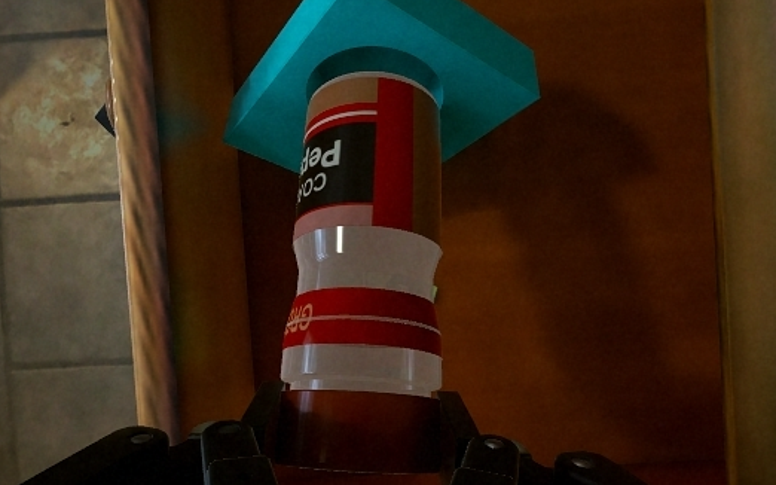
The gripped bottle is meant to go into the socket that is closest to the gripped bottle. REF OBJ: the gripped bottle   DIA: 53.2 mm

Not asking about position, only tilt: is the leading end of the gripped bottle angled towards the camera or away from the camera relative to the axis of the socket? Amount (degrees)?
towards, 7°
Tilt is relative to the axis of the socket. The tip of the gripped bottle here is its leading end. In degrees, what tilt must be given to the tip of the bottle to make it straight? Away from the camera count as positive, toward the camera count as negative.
+7°
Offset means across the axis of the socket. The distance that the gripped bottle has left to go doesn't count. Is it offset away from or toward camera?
Toward
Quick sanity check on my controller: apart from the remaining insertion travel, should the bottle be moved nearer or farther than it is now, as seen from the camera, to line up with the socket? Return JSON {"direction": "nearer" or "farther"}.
{"direction": "farther"}
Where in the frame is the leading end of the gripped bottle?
(373, 108)
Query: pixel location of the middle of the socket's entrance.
(374, 98)
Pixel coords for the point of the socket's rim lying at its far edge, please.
(371, 140)
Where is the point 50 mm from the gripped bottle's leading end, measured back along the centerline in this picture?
(368, 223)
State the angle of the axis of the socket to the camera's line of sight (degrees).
48°
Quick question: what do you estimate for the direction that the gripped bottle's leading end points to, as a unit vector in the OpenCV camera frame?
[0.05, -0.91, 0.41]
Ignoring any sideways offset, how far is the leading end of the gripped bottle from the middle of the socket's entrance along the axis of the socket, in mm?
8.2 mm
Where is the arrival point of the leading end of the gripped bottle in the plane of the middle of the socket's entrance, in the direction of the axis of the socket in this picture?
(374, 93)
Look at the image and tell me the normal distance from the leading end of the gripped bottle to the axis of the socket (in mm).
3.2 mm
